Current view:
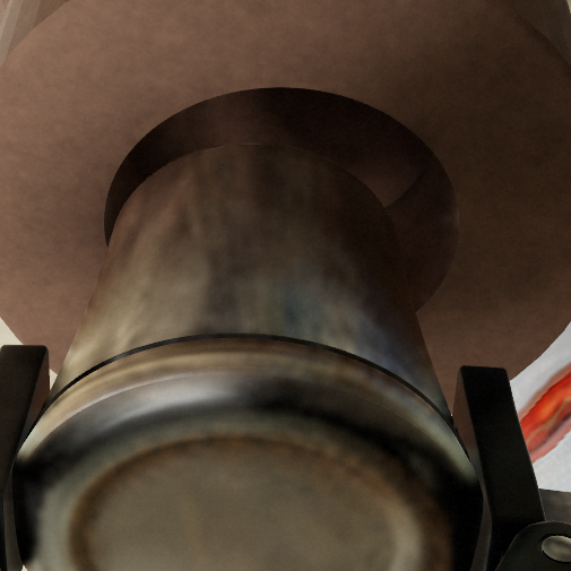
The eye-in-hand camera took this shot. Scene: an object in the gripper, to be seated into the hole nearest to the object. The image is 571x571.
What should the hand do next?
Move the object 4.4 mm right and 3.6 mm away from the camera. Then slide it straight in.

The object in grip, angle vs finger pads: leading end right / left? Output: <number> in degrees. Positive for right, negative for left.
0

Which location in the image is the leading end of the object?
(253, 257)

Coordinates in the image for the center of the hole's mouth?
(279, 234)

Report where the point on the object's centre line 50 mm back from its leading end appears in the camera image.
(243, 484)

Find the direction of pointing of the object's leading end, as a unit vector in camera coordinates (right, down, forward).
[0.07, -0.64, 0.77]

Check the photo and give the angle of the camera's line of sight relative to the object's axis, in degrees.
40°

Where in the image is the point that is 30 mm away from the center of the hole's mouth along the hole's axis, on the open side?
(277, 353)

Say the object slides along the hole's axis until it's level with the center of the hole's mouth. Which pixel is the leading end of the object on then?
(255, 217)

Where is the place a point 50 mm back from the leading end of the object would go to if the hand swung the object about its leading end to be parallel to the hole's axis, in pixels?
(244, 487)

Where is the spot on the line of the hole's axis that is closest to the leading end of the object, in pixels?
(279, 273)
